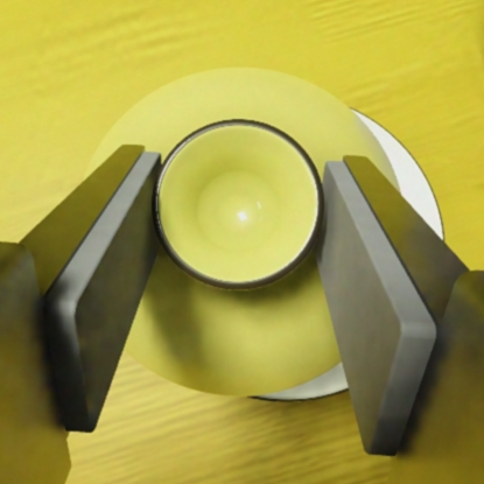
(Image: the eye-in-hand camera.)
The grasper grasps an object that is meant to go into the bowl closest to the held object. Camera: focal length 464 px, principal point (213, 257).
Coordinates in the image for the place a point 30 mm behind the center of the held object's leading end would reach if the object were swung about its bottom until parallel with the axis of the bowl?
(235, 178)
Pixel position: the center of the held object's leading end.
(236, 228)
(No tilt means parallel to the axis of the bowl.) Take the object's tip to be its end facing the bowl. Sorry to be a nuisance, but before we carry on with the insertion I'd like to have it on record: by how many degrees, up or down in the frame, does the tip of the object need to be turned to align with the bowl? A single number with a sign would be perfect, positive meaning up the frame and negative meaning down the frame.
-9°
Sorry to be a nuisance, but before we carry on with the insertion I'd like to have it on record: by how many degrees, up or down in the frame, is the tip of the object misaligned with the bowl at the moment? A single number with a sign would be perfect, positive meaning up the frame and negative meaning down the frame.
+9°
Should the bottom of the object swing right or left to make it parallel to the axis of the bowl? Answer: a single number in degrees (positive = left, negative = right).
0
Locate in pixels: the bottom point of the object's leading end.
(238, 395)
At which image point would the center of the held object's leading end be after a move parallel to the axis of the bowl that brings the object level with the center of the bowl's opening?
(237, 253)
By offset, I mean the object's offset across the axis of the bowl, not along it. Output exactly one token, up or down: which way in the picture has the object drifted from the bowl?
down
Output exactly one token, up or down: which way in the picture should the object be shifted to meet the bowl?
up
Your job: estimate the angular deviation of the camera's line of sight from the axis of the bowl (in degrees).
16°
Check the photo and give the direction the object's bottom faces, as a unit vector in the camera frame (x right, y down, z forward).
[0.05, 0.07, 1.00]
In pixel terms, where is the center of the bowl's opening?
(281, 236)
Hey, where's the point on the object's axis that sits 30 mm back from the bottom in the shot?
(237, 204)
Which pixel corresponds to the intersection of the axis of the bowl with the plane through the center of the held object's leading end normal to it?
(291, 207)
